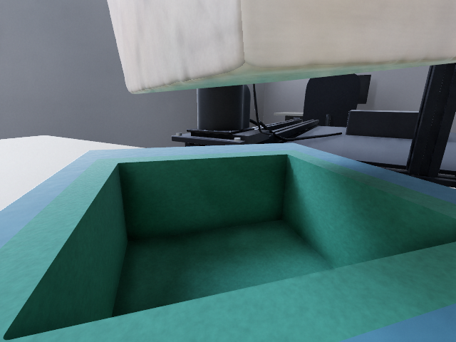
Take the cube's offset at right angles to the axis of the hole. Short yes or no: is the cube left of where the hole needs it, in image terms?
No
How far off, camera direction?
11.7 mm too far from the camera.
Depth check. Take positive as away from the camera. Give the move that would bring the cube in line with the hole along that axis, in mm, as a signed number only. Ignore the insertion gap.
-11.7
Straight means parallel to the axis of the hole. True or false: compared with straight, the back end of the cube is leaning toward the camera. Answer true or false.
true
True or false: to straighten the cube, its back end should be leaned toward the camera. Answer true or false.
false
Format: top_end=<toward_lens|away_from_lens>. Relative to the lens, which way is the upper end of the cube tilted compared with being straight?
top_end=toward_lens
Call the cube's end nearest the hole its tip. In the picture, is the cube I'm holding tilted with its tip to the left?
No
